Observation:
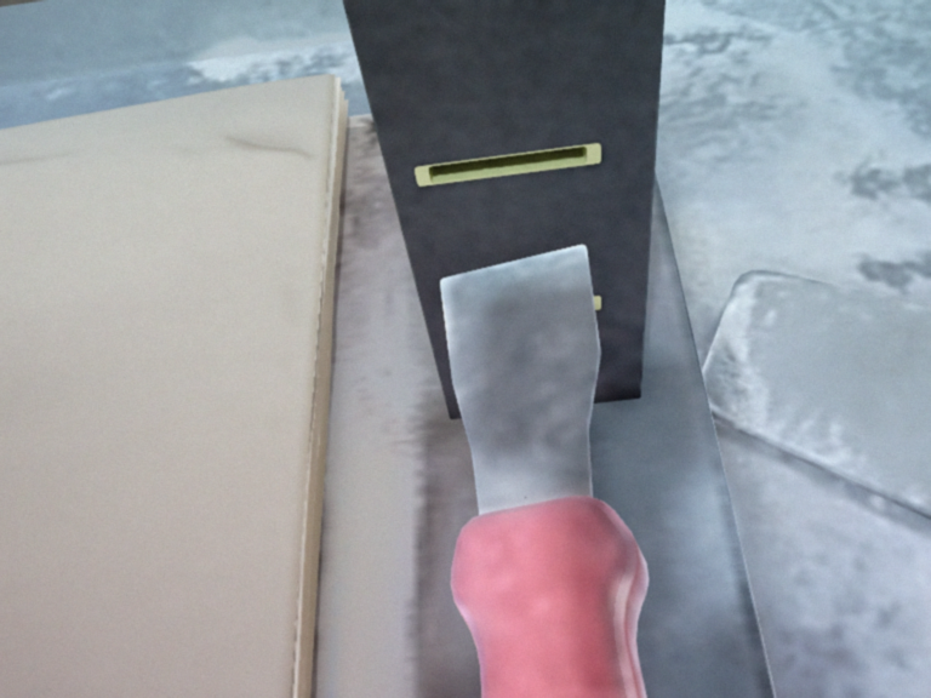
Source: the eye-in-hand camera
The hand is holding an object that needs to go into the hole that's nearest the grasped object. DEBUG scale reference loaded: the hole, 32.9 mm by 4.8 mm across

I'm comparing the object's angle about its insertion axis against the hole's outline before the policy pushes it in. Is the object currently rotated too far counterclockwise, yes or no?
Yes.
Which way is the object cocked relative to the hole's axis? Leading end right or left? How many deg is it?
left, 0.2°
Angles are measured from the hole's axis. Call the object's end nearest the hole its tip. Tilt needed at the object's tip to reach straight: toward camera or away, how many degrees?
Toward, 2.1°
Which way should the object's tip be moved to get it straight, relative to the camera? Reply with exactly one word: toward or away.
toward
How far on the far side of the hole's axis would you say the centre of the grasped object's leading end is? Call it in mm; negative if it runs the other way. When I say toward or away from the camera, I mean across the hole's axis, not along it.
2.6
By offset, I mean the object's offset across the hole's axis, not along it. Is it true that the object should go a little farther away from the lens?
No
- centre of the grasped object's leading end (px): [511, 261]
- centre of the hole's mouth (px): [507, 165]
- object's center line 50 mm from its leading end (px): [538, 487]
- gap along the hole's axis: 24.3 mm
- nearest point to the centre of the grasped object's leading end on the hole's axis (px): [518, 251]
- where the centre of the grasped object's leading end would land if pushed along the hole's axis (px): [501, 175]
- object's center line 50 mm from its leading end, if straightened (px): [538, 492]
